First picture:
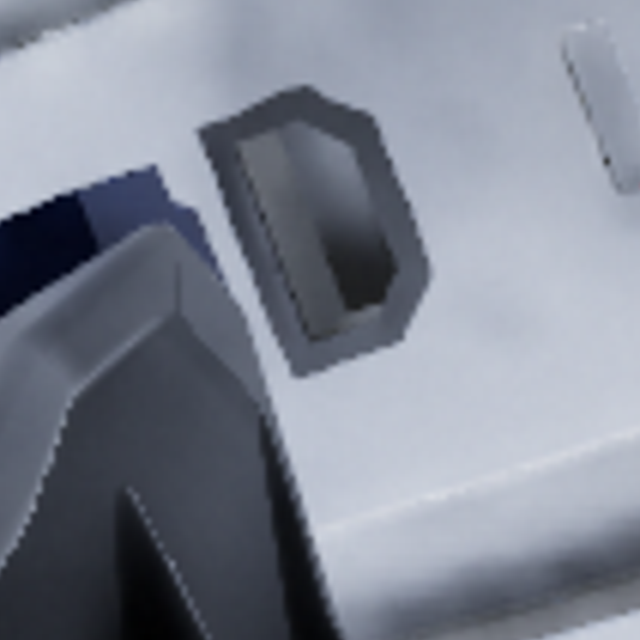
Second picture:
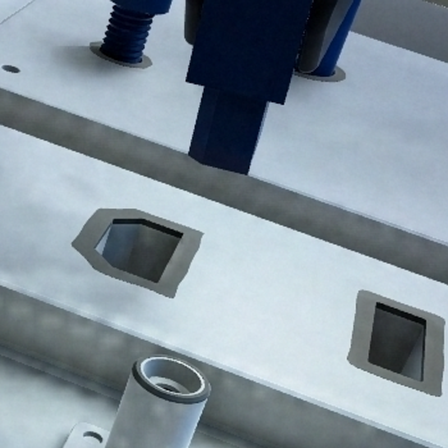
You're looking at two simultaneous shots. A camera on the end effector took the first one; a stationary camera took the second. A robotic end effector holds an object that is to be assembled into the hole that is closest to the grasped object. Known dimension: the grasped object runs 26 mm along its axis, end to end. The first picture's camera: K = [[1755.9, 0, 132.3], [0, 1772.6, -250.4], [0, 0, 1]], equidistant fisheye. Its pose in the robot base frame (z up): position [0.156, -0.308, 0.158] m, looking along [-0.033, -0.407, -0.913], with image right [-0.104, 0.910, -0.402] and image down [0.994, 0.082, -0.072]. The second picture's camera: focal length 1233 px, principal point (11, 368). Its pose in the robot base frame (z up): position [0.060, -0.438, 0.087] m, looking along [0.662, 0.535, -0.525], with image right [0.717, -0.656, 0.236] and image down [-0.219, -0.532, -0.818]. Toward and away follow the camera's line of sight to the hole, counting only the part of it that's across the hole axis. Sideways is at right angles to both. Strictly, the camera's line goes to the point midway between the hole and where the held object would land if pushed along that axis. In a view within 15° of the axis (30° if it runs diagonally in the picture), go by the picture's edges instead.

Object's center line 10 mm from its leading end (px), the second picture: (243, 73)
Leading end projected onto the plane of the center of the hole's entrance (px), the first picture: (256, 259)
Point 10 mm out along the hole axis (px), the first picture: (281, 248)
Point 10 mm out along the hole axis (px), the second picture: (160, 180)
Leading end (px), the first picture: (182, 301)
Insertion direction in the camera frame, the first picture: [0.40, 0.07, 0.91]
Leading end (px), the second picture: (224, 146)

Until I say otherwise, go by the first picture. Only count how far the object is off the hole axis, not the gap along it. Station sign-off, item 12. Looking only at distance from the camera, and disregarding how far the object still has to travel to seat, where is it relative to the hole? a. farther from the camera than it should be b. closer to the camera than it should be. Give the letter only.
a

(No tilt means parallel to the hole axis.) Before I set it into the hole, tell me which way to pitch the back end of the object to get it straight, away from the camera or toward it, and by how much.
Away from the camera by 5°

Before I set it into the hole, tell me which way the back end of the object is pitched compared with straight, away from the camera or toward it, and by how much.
Toward the camera by 5°
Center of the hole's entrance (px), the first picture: (319, 226)
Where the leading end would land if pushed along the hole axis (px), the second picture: (184, 259)
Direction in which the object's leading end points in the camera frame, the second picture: [-0.15, 0.84, 0.52]
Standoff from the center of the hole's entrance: 17.1 mm
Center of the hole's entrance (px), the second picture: (138, 245)
